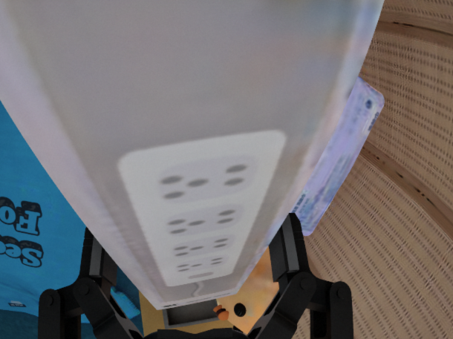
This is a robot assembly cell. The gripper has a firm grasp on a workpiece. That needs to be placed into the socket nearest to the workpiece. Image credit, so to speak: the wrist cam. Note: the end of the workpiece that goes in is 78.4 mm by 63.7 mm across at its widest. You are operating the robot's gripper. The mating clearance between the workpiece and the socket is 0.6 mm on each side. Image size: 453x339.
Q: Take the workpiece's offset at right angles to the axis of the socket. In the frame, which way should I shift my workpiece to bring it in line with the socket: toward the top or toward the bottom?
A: bottom

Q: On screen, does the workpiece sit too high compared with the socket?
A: Yes

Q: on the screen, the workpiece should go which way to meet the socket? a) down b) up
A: a
